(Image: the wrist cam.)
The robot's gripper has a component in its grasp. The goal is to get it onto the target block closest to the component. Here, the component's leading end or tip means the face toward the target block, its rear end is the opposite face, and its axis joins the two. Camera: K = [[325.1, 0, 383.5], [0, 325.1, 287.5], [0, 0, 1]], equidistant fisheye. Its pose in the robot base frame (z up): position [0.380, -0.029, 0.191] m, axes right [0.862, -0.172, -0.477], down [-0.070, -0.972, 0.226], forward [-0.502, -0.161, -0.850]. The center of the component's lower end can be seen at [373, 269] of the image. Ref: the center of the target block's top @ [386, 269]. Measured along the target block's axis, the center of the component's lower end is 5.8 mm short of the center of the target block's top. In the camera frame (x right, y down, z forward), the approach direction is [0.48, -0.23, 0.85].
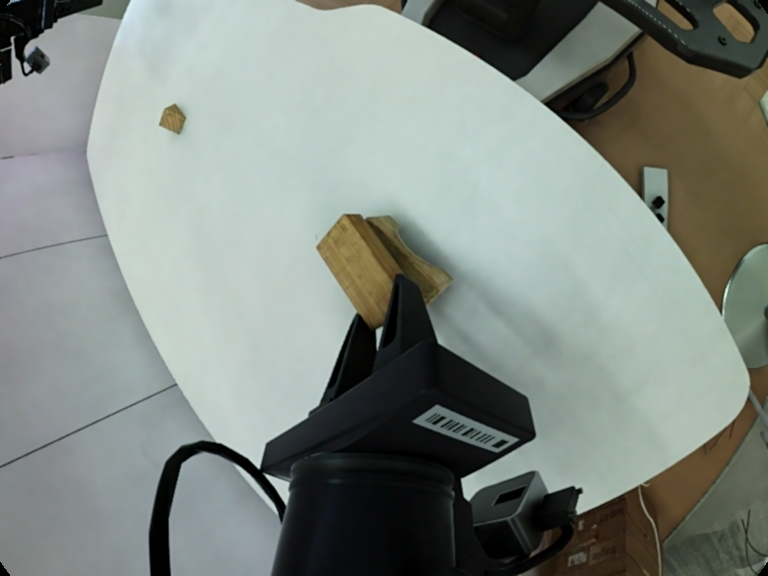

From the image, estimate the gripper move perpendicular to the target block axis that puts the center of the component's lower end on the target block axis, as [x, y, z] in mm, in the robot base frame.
[5.5, -1.7, 0.0]

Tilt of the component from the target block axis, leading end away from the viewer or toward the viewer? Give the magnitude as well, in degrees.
3° toward

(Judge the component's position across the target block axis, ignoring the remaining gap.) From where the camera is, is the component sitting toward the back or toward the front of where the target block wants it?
back

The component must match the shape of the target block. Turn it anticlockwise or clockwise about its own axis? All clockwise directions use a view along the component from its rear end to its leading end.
anticlockwise

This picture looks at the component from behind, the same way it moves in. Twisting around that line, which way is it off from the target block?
Clockwise.

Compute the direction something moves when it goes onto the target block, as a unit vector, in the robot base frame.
[0.00, 0.00, -1.00]

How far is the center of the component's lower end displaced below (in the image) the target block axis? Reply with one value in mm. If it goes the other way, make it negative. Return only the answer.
-2.8

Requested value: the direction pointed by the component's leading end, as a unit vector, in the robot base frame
[0.06, -0.06, -1.00]

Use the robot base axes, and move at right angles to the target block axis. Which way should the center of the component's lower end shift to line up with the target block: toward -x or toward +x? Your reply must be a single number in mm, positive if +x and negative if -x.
5.5

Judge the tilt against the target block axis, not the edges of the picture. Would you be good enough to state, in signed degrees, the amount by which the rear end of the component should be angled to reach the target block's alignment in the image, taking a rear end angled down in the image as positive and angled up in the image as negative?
+4°

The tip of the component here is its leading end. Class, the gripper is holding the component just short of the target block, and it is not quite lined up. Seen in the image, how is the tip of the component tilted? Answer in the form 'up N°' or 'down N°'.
down 4°

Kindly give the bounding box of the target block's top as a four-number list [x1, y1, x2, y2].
[340, 215, 440, 323]

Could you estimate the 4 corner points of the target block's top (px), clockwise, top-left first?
[366, 215], [440, 290], [407, 323], [340, 251]

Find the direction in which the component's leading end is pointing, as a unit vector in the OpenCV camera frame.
[0.54, -0.17, 0.83]

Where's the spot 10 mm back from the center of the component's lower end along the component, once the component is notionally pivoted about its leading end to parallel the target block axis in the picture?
[364, 272]

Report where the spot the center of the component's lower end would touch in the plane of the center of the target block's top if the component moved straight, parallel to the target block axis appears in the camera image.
[378, 267]
